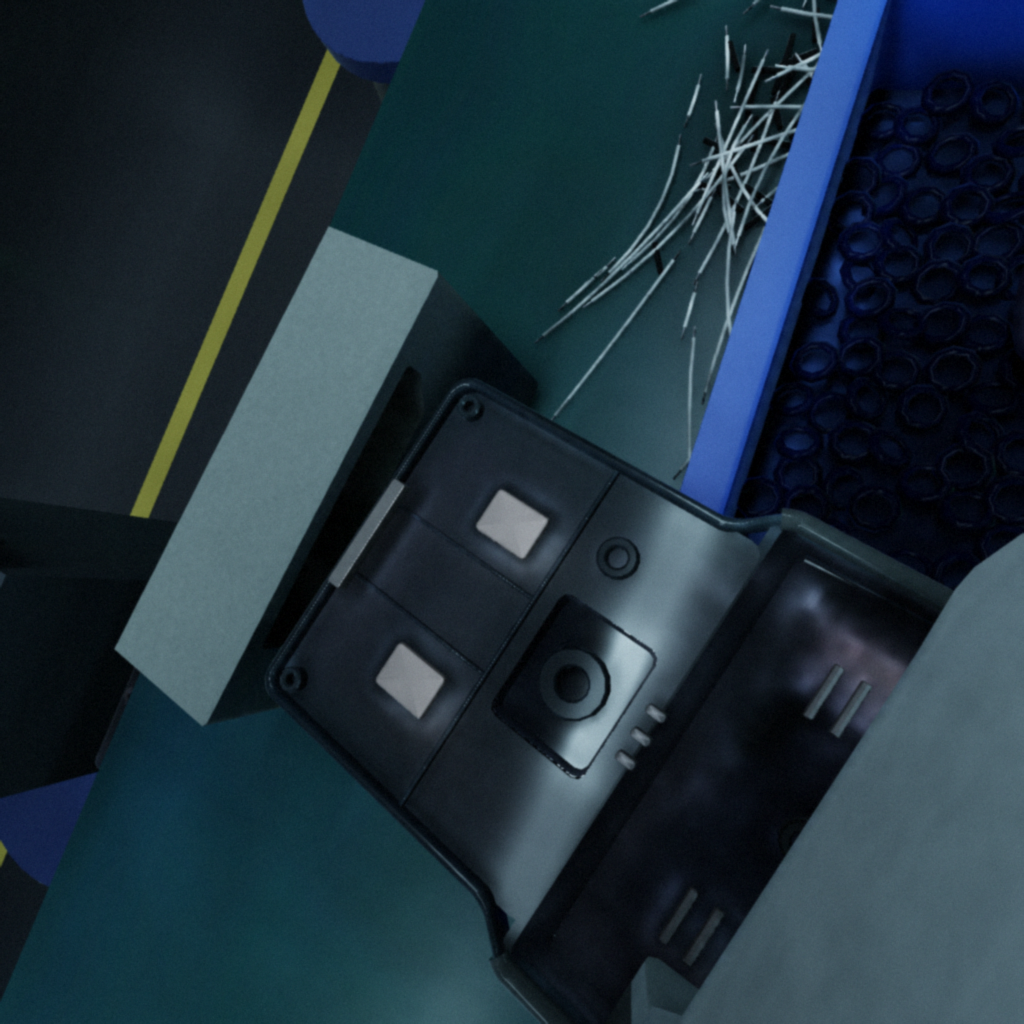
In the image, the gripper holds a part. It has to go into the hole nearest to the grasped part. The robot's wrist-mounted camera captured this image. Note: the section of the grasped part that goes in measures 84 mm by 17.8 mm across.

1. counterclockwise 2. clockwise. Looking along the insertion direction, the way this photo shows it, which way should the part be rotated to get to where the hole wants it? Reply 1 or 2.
1
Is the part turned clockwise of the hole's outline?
Yes.
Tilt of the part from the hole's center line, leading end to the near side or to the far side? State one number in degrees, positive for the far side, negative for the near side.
2
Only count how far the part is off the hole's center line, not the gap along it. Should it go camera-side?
No.
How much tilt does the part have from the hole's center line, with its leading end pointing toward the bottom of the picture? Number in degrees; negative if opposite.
-4
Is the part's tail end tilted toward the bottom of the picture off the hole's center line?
Yes
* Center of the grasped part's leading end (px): [376, 533]
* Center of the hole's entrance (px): [352, 512]
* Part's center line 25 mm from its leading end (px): [456, 591]
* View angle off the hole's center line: 57 deg
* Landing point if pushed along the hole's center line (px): [312, 492]
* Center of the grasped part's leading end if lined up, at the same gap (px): [411, 549]
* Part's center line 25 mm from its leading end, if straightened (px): [461, 585]
